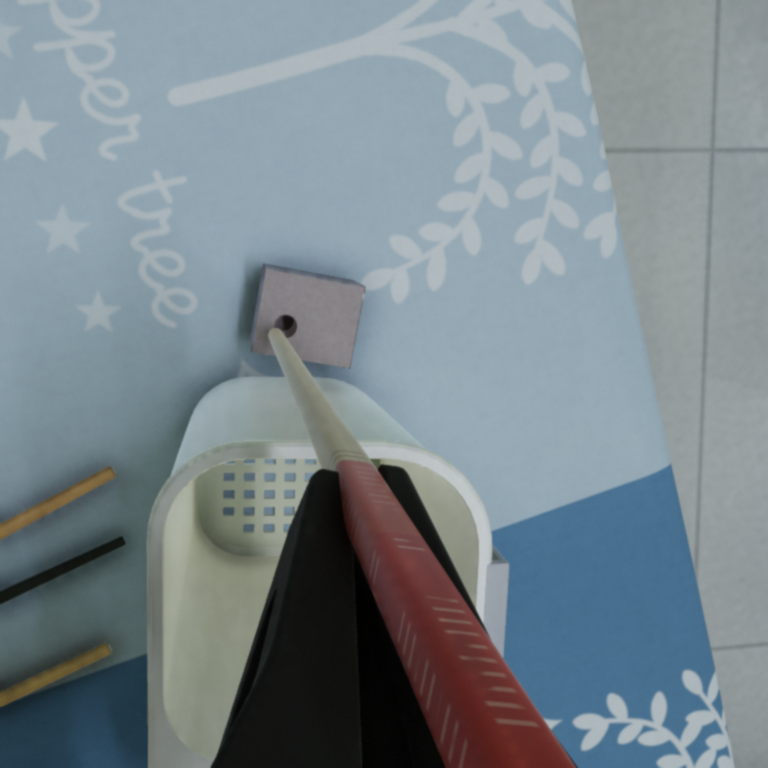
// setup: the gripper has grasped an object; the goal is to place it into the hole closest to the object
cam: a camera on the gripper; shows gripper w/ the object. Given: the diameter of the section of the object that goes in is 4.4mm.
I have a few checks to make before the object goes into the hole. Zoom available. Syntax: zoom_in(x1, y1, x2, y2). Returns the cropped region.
zoom_in(210, 290, 310, 390)
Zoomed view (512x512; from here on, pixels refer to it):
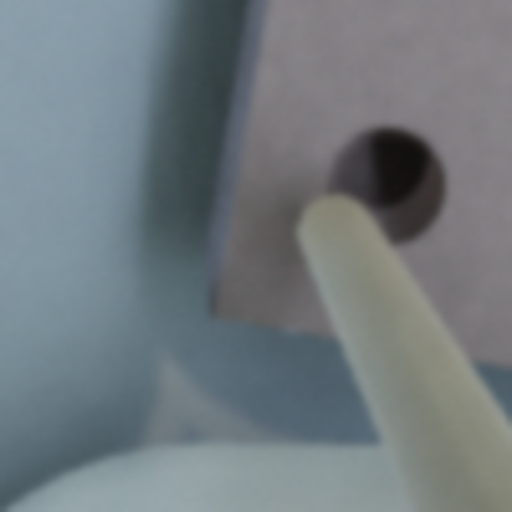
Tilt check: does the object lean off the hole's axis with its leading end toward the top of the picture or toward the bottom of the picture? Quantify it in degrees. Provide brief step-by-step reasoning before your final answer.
Leading end at [335, 231]
50 mm back along its center line: [407, 364]
If it were straight, that would be at [375, 363]
The difference has a component of 2.2 px toward the bottom of the picture
At about 21.6 px/mm, that's 2.2 / 21.6 = 0.1 mm
Its rear end leans asin(0.1 / 50) = 0° that way
Answer: 0 deg
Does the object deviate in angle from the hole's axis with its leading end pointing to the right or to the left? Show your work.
Leading end at [335, 231]
50 mm back along its center line: [407, 364]
If it were straight, that would be at [375, 363]
The difference has a component of 31.6 px to the right
At about 21.93 px/mm, that's 31.6 / 21.93 = 1.4 mm
Its rear end leans asin(1.4 / 50) = 2° that way, so its leading end points to the left
Answer: left
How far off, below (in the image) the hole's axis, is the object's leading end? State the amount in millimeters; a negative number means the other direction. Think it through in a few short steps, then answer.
Leading end at [335, 231], hole at [386, 186]
Gap along the axis ≈ 10.0 mm
Pushed straight in, it lands at [329, 210]
Its miss has a component of 22.4 px toward the bottom of the picture
Scale that way ≈ 17.13 px/mm
Offset = 22.4 / 17.13 = 1.3 mm
Answer: 1.3
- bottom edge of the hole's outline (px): [387, 245]
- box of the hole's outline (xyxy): [327, 128, 445, 245]
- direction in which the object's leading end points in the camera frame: [-0.18, -0.17, 0.97]
